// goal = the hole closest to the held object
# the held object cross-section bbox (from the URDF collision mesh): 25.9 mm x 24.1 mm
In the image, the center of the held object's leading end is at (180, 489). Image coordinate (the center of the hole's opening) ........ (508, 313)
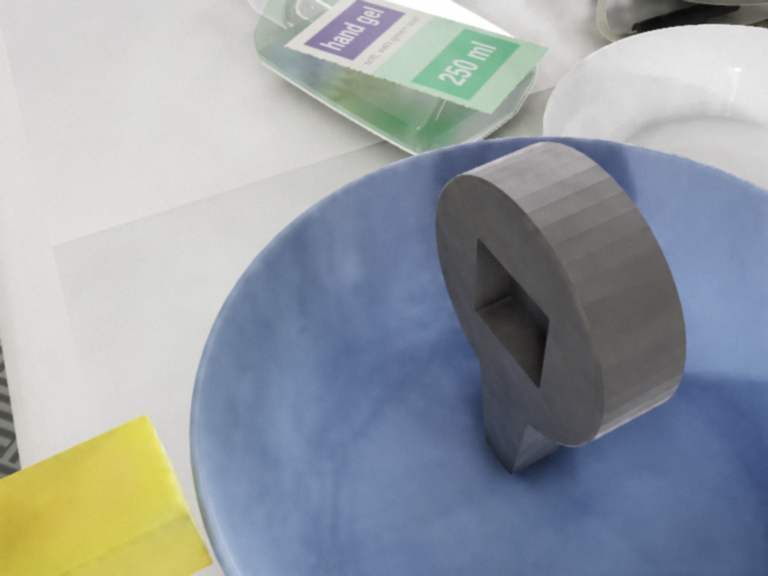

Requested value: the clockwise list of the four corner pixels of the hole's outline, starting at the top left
(477, 236), (549, 318), (539, 390), (474, 309)
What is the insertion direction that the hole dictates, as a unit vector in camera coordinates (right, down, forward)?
[0.88, -0.39, 0.28]
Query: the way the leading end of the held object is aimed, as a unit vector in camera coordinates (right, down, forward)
[0.88, -0.39, 0.26]
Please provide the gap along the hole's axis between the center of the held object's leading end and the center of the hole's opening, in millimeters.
83.0 mm
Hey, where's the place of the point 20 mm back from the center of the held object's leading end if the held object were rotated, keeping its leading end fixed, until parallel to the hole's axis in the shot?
(87, 534)
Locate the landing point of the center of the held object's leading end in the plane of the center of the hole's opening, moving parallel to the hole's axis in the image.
(515, 328)
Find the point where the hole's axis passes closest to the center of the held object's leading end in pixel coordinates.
(173, 472)
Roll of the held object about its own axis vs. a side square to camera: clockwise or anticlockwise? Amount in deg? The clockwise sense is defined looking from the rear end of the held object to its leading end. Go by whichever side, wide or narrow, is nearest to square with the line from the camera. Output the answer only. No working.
anticlockwise, 31°
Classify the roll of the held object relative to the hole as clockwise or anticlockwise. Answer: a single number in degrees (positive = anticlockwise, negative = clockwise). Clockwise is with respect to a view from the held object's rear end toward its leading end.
-1
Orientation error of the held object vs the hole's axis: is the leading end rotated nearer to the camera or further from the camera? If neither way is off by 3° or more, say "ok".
ok
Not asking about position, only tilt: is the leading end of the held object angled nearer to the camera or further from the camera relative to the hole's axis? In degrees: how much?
nearer, 1°
